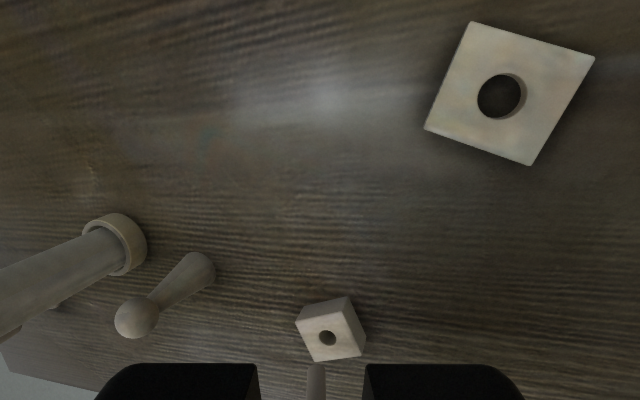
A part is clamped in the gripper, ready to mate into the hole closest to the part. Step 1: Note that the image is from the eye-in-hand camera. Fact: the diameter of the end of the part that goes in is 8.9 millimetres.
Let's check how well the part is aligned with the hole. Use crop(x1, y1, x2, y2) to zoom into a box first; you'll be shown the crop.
crop(270, 290, 380, 400)
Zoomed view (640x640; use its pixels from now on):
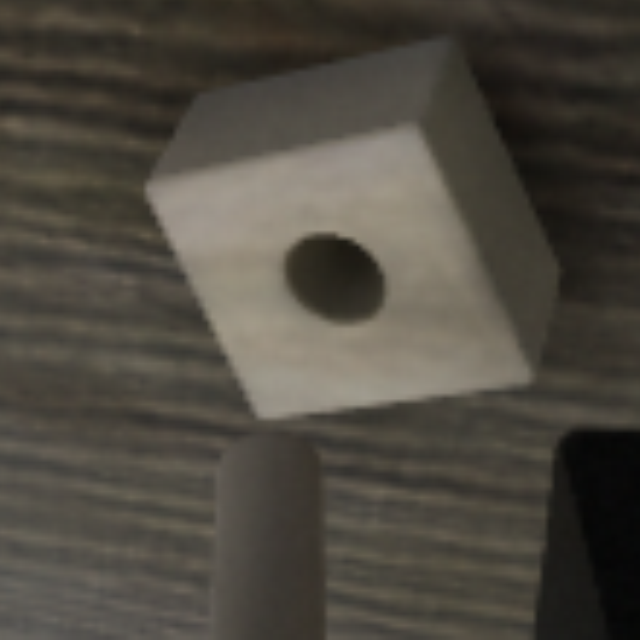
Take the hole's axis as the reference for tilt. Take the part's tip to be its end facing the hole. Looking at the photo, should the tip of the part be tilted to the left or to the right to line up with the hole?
To the right.
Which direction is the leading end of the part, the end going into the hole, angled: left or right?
left
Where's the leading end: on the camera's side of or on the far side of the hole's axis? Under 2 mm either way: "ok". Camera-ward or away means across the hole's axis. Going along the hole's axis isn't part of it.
ok
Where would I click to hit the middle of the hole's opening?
(334, 281)
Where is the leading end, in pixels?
(270, 466)
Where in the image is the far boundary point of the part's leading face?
(256, 505)
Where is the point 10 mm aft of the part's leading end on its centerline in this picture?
(268, 571)
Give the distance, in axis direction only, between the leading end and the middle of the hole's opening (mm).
22.7
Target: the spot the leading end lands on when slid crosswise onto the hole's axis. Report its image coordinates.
(260, 466)
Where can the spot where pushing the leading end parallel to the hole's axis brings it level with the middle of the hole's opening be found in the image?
(343, 281)
